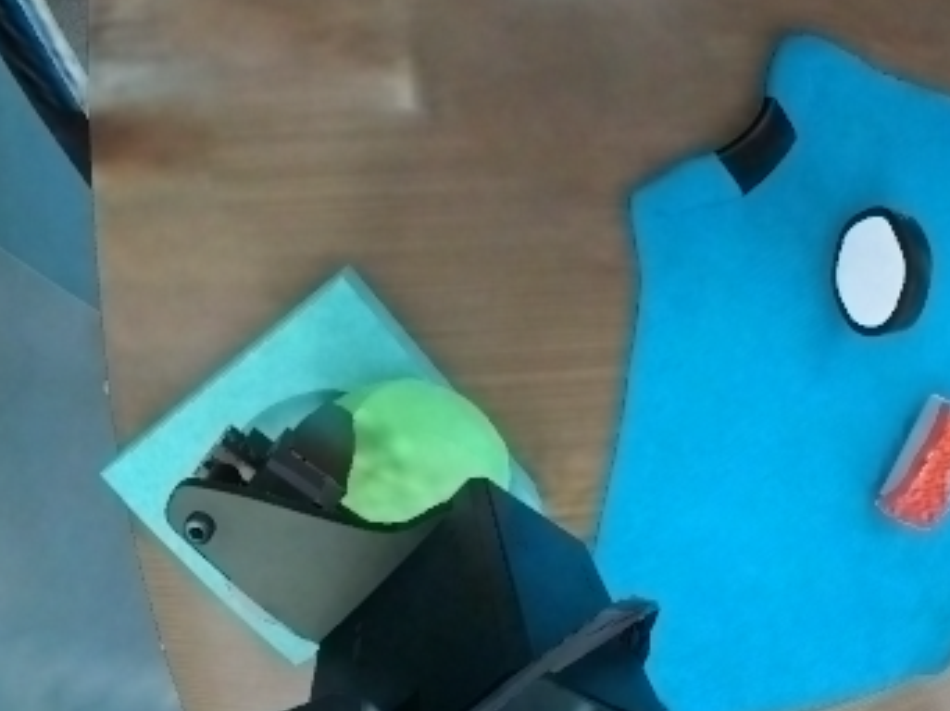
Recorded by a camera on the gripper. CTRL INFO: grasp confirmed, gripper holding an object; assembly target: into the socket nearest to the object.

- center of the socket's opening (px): [330, 493]
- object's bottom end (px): [400, 480]
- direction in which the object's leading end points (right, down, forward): [0.02, -0.10, 0.99]
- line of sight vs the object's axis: 26°
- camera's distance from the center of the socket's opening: 20.4 cm
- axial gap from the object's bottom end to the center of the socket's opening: 2.7 mm
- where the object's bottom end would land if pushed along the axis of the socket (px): [400, 476]
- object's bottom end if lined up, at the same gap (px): [329, 497]
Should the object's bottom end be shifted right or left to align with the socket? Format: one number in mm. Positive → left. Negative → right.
20.3
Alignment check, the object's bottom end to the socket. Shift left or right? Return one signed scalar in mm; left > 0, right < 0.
20.3
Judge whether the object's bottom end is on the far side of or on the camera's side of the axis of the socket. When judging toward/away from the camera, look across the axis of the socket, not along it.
camera's side
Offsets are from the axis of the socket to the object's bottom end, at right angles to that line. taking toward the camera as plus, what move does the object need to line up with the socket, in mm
-9.3 mm
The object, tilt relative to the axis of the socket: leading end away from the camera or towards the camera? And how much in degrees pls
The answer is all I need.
away, 1°
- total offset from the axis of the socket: 22.3 mm
